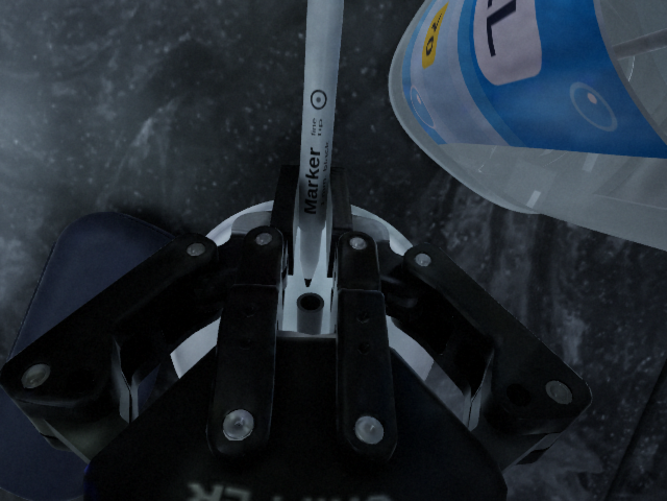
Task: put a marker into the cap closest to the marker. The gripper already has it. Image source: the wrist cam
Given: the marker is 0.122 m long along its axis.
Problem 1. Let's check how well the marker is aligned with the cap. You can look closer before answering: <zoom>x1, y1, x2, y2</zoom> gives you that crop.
<zoom>230, 210, 340, 320</zoom>
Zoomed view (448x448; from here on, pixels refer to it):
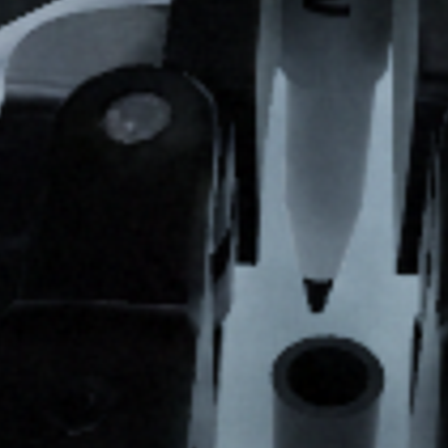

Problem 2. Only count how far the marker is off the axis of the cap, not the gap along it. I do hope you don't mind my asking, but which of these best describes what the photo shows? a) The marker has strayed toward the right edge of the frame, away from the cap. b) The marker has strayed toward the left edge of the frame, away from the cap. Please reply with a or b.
b

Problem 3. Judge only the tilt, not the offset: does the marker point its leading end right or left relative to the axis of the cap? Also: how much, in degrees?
left, 0.8°
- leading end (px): (316, 312)
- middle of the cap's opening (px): (327, 376)
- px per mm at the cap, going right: 8.8
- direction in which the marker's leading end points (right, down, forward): [-0.08, 0.75, 0.65]
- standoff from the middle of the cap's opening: 12.0 mm
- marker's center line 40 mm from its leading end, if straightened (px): (329, 17)
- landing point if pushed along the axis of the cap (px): (313, 386)
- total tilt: 0.8°
